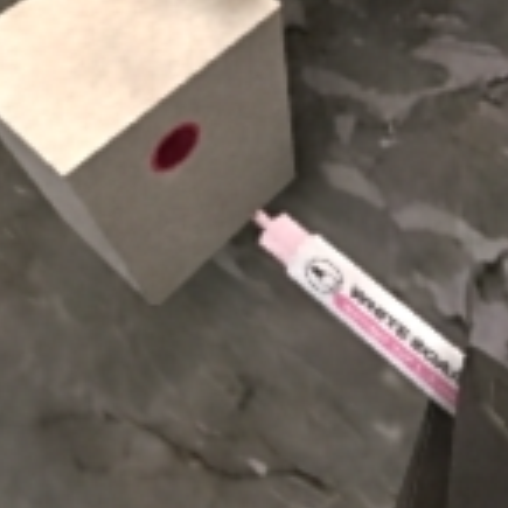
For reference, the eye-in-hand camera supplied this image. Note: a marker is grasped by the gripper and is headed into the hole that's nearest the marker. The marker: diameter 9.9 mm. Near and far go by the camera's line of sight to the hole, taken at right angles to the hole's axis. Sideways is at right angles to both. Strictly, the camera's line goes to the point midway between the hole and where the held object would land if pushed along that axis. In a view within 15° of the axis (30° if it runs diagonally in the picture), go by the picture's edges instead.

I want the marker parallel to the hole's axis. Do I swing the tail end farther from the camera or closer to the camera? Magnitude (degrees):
closer, 1 deg

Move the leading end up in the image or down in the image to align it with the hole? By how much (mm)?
down, 0.2 mm
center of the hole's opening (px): (176, 147)
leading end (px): (253, 211)
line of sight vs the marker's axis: 69 deg
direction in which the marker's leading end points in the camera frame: [-0.76, -0.58, 0.29]
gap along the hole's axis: 25.2 mm
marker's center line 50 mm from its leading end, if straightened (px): (437, 369)
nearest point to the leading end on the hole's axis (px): (254, 214)
